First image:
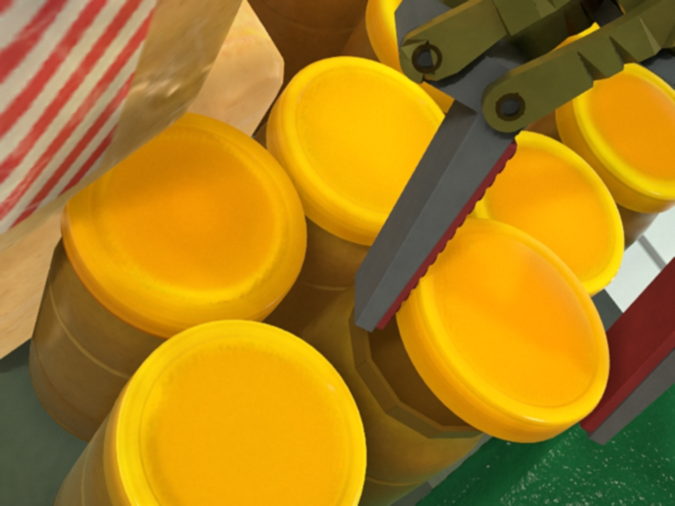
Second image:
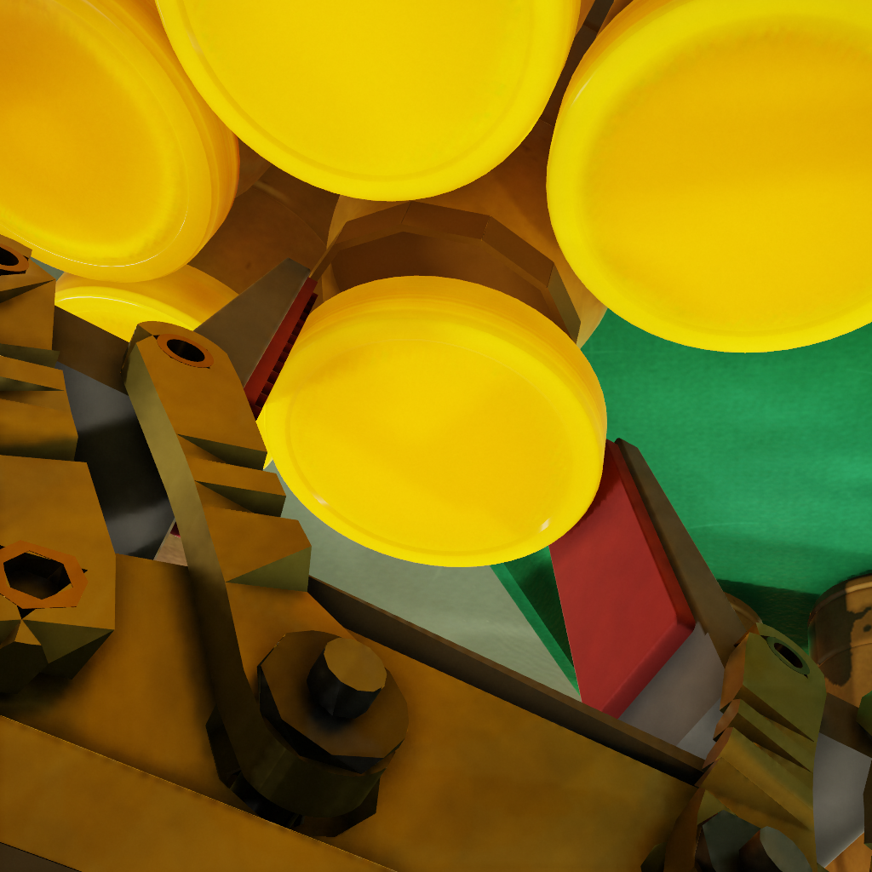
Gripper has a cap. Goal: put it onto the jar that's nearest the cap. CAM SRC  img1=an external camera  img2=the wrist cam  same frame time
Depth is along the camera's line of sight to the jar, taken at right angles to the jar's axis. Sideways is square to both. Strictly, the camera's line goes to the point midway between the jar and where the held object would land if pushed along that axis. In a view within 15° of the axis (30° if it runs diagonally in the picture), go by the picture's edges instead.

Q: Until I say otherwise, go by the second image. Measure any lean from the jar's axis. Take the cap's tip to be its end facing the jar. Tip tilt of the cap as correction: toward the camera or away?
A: As correction, the tip should be tilted 7° toward the camera.

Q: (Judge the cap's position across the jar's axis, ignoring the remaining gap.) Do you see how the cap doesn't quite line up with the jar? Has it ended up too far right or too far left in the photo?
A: It's ended up too far right.

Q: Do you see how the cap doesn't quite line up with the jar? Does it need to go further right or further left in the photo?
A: It needs to go further left.

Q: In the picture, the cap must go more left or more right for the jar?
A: More left

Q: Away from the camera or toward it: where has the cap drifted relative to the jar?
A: Away from it

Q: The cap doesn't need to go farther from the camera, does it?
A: No, it doesn't.

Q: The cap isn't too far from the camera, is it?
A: Yes, it is.

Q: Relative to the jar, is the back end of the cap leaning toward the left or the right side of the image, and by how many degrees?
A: Toward the right side, 3 degrees
